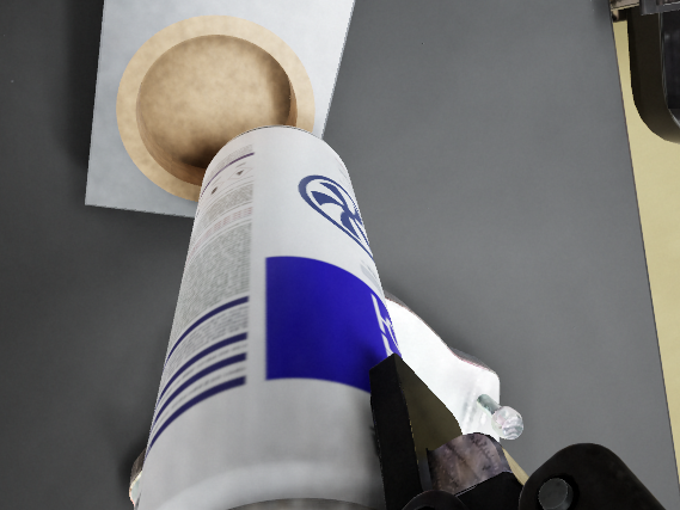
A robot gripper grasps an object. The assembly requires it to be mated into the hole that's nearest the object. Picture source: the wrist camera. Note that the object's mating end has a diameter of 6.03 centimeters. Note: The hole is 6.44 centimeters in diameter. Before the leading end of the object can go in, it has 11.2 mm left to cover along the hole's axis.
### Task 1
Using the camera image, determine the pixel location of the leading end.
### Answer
(276, 191)
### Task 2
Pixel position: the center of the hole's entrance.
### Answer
(217, 115)
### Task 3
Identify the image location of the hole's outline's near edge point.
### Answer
(202, 35)
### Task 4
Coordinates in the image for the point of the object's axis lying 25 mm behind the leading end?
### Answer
(277, 220)
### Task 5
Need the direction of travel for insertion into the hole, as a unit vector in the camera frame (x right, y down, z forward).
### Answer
[-0.14, -0.39, 0.91]
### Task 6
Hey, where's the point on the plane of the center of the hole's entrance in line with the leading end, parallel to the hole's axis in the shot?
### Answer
(273, 180)
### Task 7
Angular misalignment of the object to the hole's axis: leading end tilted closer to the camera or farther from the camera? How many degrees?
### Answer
0 degrees
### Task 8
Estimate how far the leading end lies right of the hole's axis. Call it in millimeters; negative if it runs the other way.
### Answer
17.9
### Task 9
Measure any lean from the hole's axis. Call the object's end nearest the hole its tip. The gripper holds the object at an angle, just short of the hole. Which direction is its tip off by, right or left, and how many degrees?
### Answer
Right, 5 degrees
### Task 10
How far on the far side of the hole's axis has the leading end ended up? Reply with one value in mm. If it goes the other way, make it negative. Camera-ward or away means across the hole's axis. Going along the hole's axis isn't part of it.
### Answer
32.8
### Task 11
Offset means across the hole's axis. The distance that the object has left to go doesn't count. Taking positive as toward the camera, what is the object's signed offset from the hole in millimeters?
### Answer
-32.8 mm
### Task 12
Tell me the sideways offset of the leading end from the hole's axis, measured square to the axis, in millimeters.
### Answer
37.4
